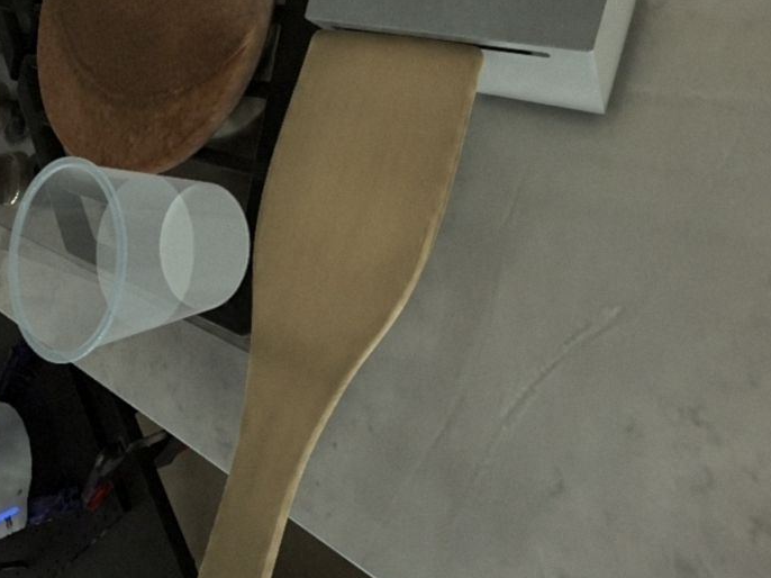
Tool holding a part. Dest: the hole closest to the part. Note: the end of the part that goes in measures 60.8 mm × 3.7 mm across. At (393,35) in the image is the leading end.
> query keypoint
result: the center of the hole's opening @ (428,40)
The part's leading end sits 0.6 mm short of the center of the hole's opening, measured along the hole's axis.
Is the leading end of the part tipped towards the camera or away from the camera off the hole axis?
Away
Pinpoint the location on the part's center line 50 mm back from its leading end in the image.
(347,192)
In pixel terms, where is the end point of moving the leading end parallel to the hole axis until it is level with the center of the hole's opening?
(393,33)
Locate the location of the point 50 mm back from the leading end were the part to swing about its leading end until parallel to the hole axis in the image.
(352,192)
